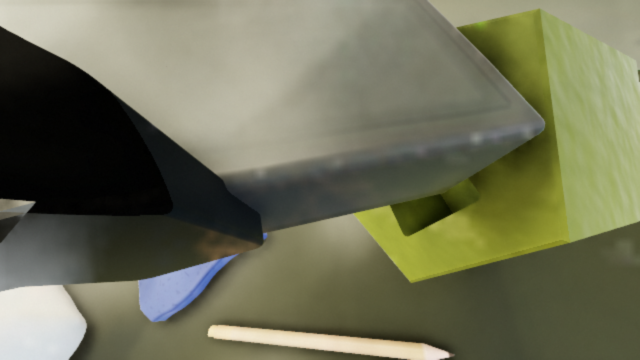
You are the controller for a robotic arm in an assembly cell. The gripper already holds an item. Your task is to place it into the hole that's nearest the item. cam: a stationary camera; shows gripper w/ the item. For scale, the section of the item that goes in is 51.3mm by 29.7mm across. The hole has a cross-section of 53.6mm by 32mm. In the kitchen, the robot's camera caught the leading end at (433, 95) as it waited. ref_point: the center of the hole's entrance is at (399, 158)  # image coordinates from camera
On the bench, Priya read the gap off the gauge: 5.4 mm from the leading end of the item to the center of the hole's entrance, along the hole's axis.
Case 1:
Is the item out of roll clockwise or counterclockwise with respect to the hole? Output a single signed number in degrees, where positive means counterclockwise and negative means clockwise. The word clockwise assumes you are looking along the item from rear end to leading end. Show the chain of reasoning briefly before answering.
Across its leading end, its midline runs from (409, 129) to (473, 39)
Matched to the hole, that would run from (411, 132) to (469, 36)
So it's rolled about 6° clockwise
So: -6

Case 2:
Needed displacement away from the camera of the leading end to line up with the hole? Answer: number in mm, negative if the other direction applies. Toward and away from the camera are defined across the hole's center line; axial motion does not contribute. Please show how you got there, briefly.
Leading end at (433, 95), hole at (399, 158)
Gap along the axis ≈ 5.4 mm
Pushed straight in, it lands at (447, 97)
Its miss has a component of 33.8 px toward the camera
Scale that way ≈ 2.38 px/mm
Offset = 33.8 / 2.38 = 14.2 mm
So: 14.2

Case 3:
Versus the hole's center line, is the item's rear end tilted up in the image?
no

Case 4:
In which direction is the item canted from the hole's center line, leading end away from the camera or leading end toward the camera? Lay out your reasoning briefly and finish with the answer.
If it were straight, the item would be seen about 42° from end-on
It's seen about 49° from end-on
Its rear end leans 49 - 42 = 7° away from the camera, so its leading end points toward the camera
So: toward

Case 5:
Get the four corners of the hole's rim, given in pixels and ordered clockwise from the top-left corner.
(394, 79), (482, 197), (405, 239), (358, 138)

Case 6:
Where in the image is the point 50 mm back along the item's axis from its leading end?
(253, 115)

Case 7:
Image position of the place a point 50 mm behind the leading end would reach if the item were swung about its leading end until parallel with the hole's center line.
(247, 62)

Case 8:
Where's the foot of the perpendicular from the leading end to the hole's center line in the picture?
(388, 157)
